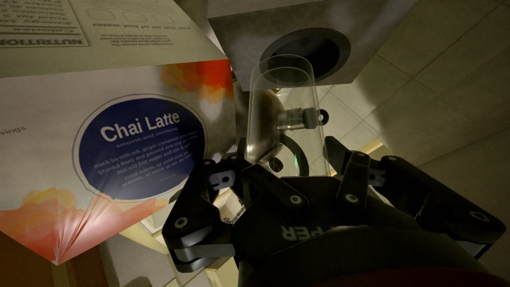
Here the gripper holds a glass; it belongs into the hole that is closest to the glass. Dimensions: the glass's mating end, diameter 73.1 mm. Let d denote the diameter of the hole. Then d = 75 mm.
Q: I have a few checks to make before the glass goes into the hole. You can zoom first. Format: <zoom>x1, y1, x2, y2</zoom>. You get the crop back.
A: <zoom>220, 0, 420, 200</zoom>
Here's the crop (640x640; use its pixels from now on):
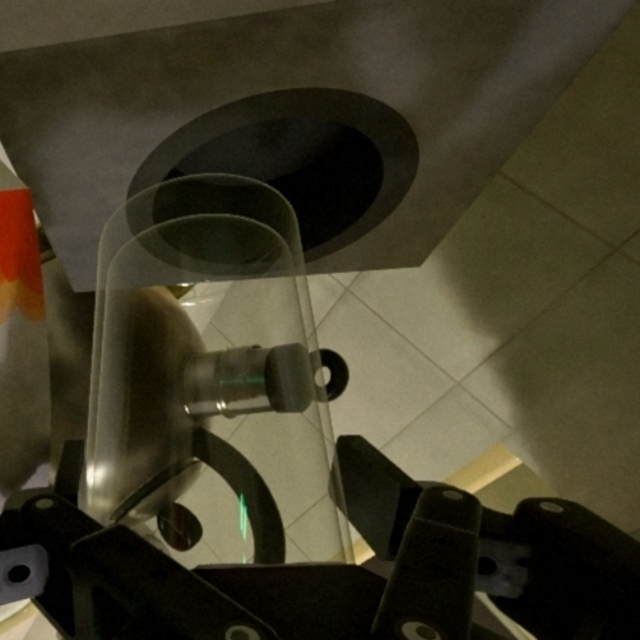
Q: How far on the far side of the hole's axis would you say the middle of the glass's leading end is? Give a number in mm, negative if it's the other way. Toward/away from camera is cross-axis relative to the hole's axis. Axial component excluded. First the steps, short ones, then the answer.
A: Leading end at (194, 236), hole at (261, 206)
Gap along the axis ≈ 6.4 mm
Pushed straight in, it lands at (194, 220)
Its miss has a component of 4.2 px away from the camera
Scale that way ≈ 1.75 px/mm
Offset = 4.2 / 1.75 = 2.4 mm
So: 2.4
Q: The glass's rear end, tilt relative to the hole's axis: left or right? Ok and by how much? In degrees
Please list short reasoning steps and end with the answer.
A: Leading end at (194, 236)
50 mm back along its center line: (201, 369)
If it were straight, that would be at (197, 370)
The difference has a component of 4.3 px right
At about 2.96 px/mm, that's 4.3 / 2.96 = 1.5 mm
Its rear end leans asin(1.5 / 50) = 2° that way, so its leading end points left
So: right, 2°
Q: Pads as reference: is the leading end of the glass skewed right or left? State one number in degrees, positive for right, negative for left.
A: 0
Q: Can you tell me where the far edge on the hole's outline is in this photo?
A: (257, 263)
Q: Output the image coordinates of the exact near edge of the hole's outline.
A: (267, 120)
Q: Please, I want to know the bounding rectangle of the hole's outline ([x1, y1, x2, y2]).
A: [152, 118, 383, 264]
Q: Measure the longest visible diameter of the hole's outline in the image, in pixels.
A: 237 px
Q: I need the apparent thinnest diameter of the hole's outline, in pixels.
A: 138 px
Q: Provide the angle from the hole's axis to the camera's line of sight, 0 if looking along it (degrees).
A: 56°
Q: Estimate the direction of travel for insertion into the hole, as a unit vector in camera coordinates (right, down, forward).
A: [0.01, -0.99, 0.16]
